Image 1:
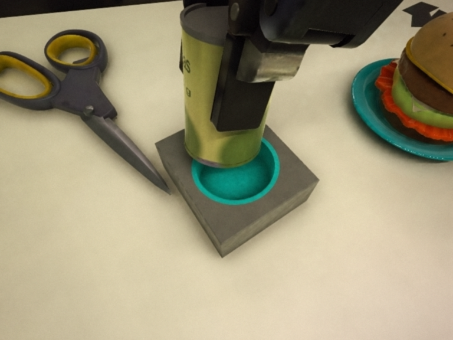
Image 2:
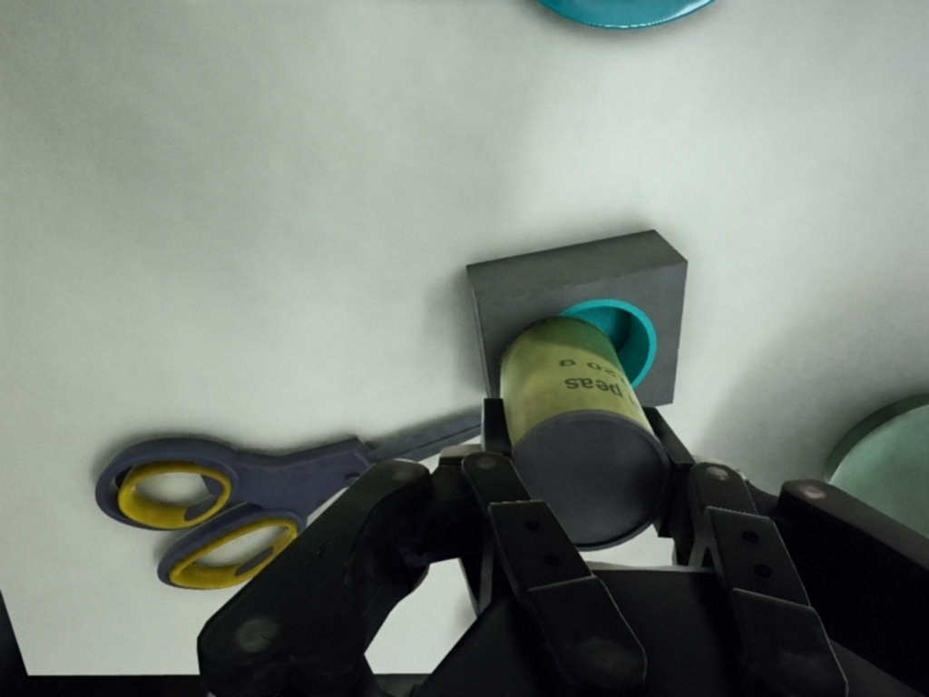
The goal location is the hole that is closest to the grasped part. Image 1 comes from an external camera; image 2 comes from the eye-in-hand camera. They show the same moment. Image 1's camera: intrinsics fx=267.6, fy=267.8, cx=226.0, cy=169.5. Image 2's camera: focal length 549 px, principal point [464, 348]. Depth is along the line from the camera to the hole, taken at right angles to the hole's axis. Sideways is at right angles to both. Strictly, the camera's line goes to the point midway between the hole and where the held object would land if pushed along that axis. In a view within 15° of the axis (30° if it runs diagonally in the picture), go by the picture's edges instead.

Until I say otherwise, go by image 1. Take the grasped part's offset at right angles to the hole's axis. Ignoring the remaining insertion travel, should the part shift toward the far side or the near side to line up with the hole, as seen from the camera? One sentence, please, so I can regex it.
It should shift toward the near side.
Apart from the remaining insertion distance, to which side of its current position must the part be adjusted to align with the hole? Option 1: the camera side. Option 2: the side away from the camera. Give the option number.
1
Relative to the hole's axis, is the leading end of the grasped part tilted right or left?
Left
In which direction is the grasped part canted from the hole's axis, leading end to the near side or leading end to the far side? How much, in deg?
13 degrees to the near side
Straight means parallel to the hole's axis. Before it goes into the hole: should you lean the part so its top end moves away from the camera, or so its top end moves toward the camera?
toward
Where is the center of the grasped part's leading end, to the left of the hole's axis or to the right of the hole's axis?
Left
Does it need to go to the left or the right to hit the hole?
right
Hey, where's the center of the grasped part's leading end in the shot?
[223, 140]
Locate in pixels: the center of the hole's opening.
[235, 164]
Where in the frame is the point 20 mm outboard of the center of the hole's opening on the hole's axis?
[236, 142]
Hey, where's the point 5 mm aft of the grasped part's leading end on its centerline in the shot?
[223, 133]
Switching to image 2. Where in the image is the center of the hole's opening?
[591, 358]
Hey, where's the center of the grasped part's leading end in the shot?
[558, 372]
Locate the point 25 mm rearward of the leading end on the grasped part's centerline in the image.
[568, 410]
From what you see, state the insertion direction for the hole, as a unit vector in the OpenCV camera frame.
[-0.13, -0.57, 0.81]
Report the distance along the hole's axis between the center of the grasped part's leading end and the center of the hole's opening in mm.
5.4 mm
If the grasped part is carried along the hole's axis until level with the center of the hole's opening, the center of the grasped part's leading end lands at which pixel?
[554, 363]
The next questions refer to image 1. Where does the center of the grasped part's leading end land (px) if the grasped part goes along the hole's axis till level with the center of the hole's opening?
[223, 146]
